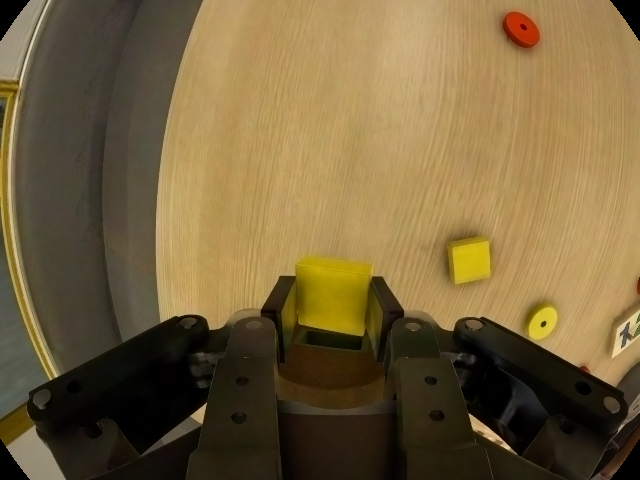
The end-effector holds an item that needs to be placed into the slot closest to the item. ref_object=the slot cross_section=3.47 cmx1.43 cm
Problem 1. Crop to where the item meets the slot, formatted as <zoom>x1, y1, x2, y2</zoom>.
<zoom>210, 240, 450, 480</zoom>
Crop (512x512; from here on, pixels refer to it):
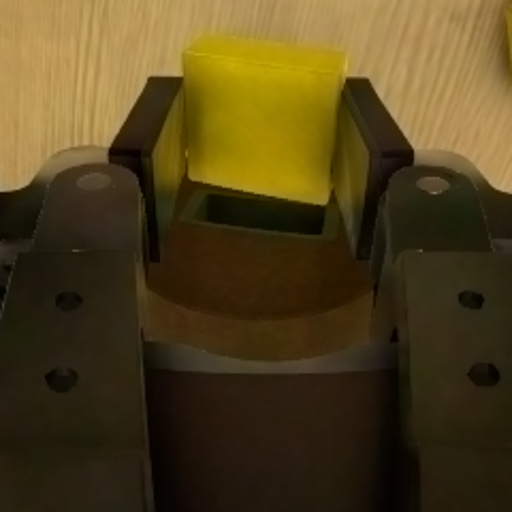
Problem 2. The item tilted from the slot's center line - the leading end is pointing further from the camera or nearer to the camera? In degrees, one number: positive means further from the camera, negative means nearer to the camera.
7
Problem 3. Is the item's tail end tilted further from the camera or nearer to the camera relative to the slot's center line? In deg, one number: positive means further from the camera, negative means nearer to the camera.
-7
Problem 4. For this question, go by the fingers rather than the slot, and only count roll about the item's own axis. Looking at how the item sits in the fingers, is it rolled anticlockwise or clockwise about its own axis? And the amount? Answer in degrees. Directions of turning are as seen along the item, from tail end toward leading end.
clockwise, 16°
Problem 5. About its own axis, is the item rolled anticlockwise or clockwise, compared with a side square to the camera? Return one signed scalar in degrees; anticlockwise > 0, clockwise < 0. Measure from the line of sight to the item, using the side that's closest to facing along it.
-15
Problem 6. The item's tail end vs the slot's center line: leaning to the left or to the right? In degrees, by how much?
right, 1°
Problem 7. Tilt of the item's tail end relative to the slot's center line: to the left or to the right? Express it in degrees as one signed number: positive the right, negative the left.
1
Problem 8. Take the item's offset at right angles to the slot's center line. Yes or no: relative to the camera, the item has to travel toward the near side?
No
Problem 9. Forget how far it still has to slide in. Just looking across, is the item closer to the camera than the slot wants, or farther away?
closer
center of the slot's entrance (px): (260, 213)
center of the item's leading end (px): (261, 180)
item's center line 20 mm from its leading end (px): (264, 103)
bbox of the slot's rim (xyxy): [191, 192, 326, 235]
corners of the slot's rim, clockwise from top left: (206, 192), (326, 206), (321, 235), (191, 219)
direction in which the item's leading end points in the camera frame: [0.00, 0.94, 0.33]
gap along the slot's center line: 23.0 mm
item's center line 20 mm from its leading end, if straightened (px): (262, 98)
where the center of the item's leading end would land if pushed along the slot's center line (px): (260, 259)
